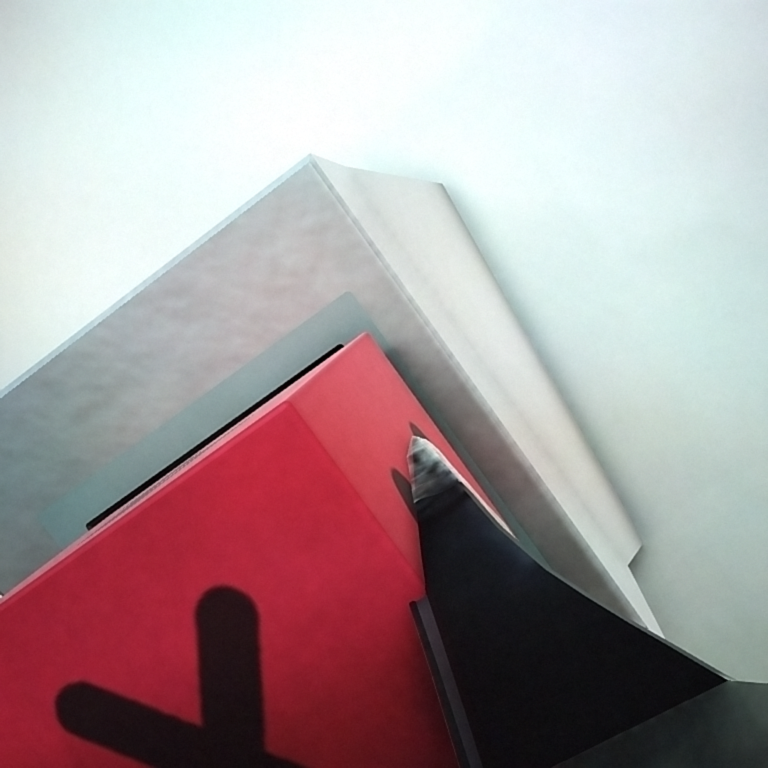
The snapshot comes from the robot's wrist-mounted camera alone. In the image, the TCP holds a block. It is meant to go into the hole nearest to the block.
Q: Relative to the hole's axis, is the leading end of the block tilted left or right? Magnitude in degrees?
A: right, 3.3 degrees

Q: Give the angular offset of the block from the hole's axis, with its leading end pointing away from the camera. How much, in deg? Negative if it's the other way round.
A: 0.9

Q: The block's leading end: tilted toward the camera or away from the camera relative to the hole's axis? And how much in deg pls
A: away, 0.9 degrees

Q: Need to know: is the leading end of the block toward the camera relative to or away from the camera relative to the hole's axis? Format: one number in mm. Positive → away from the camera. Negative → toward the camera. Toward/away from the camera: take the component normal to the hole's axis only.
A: -4.6

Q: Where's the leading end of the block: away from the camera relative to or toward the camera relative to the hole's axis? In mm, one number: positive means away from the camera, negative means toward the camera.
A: -4.6
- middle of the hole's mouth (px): [307, 565]
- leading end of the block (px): [331, 560]
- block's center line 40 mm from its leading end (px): [263, 709]
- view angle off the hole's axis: 26.1 degrees
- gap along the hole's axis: 5.3 mm
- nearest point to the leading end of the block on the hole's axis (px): [301, 580]
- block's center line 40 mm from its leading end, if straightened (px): [282, 721]
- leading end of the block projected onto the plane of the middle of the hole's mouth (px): [336, 546]
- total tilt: 3.4 degrees
